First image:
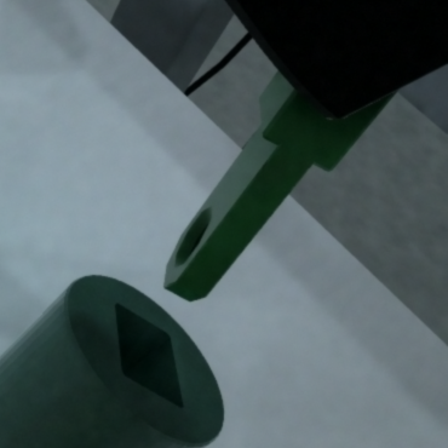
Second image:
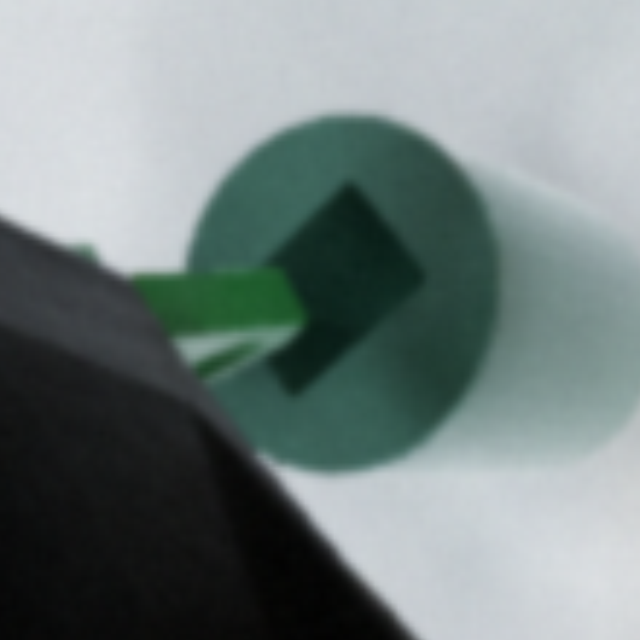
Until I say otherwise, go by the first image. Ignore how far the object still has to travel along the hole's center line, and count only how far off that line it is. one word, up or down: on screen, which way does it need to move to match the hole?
down
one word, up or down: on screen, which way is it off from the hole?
up
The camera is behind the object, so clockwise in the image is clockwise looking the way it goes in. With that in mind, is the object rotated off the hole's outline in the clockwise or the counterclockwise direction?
It's rotated off in the clockwise direction.
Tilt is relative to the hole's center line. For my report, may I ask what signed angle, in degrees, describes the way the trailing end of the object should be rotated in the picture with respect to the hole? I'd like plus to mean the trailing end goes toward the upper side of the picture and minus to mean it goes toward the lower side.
-9°
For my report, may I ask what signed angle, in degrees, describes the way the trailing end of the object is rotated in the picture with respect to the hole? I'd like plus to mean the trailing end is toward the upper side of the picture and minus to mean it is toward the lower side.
+9°
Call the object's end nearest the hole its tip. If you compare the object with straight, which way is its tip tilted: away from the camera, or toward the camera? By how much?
Away from the camera, 7 degrees
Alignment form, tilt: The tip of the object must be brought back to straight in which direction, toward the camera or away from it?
The tip must be brought back 7° toward the camera.
